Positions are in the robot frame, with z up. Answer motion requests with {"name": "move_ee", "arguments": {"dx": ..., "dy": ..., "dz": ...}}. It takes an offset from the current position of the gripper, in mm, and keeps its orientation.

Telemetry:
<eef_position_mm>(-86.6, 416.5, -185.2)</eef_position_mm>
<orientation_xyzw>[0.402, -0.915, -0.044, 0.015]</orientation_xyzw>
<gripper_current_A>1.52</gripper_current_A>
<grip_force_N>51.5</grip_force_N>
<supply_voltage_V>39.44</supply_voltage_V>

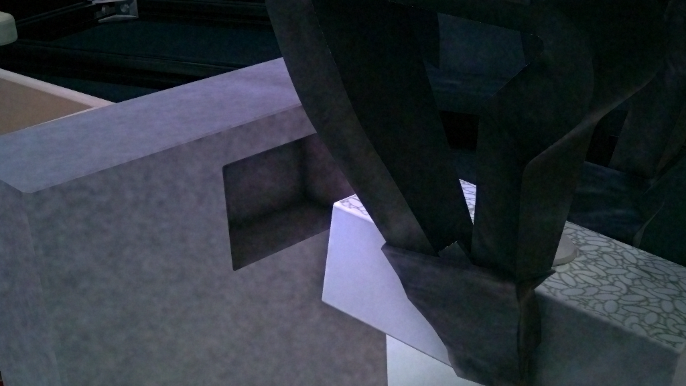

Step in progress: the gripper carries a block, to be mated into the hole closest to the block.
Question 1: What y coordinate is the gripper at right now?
416.5 mm

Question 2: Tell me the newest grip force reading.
51.5 N
